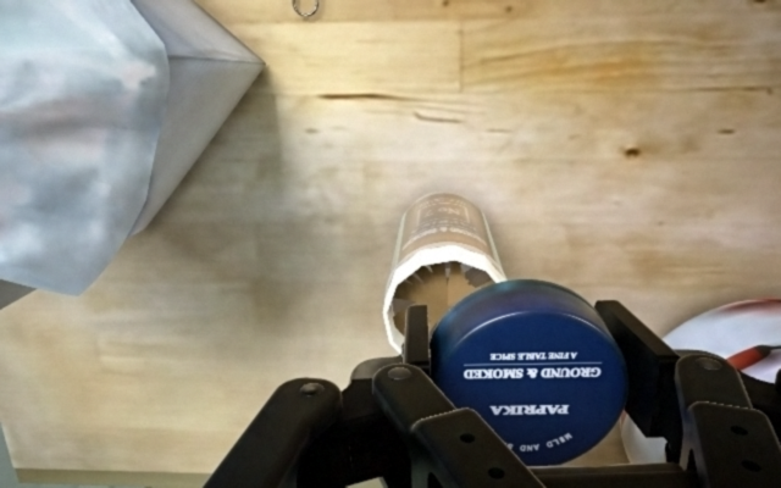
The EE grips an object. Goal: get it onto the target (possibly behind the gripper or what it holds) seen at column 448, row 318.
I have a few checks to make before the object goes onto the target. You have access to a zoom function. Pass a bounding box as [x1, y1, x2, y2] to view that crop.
[270, 98, 660, 488]
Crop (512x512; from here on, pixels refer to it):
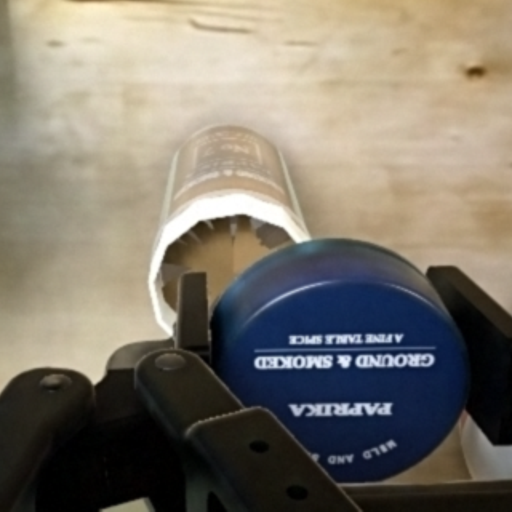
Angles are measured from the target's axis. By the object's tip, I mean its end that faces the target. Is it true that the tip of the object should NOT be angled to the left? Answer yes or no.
yes
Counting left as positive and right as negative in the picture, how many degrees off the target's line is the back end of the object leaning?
-2°
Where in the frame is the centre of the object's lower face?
(325, 345)
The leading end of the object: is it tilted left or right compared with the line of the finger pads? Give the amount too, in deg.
1° right
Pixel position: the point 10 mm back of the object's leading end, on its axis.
(335, 373)
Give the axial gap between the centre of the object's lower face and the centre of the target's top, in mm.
35
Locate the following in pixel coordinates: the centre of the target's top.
(234, 289)
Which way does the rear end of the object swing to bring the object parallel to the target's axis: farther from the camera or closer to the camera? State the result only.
closer
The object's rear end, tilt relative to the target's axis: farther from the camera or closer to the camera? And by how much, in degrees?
5° farther
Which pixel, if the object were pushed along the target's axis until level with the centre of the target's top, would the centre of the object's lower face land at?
(304, 278)
